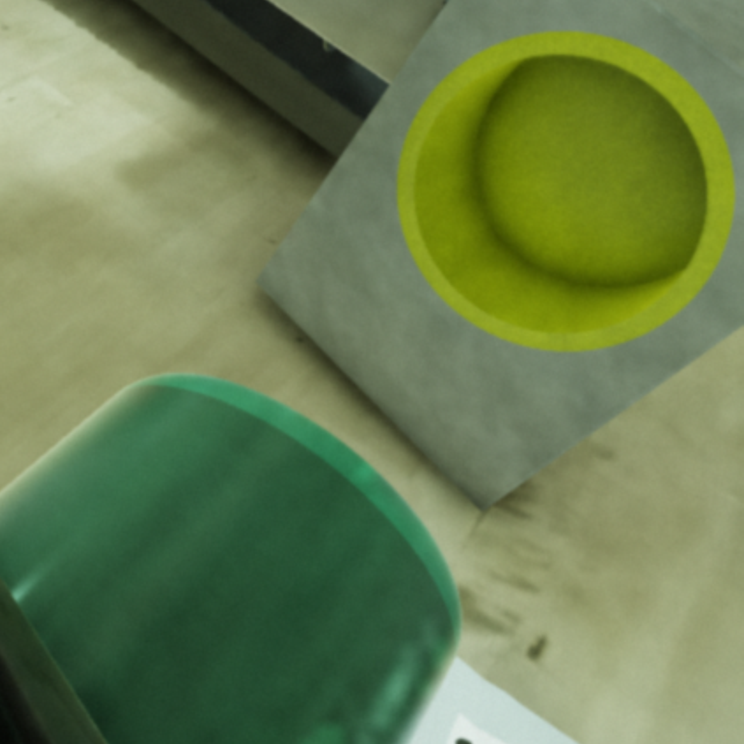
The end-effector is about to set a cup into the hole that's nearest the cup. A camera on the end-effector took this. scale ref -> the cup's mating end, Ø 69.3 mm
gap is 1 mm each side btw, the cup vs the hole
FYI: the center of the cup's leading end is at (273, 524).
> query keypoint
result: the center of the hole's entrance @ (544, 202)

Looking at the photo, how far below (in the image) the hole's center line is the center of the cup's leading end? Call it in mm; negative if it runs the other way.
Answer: +2.4
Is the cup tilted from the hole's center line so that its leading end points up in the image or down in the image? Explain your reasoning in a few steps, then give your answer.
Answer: Leading end at (273, 524)
30 mm back along its center line: (157, 665)
If it were straight, that would be at (145, 627)
The difference has a component of 35.5 px down in the image
At about 4.49 px/mm, that's 35.5 / 4.49 = 7.9 mm
Its tail end leans asin(7.9 / 30) = 15° that way, so its leading end points up in the image
Answer: Up
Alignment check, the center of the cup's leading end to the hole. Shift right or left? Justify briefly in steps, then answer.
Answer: Leading end at (273, 524), hole at (544, 202)
Gap along the axis ≈ 141.9 mm
Pushed straight in, it lands at (629, 239)
Its miss has a component of 92.0 px right
Scale that way ≈ 4.27 px/mm
Offset = 92.0 / 4.27 = 21.5 mm
Answer: Left
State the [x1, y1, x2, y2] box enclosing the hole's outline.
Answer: [414, 55, 707, 332]
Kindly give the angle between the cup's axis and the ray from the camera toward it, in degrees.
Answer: 63°
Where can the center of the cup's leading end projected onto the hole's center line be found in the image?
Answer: (172, 449)
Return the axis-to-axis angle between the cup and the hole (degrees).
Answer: 16°
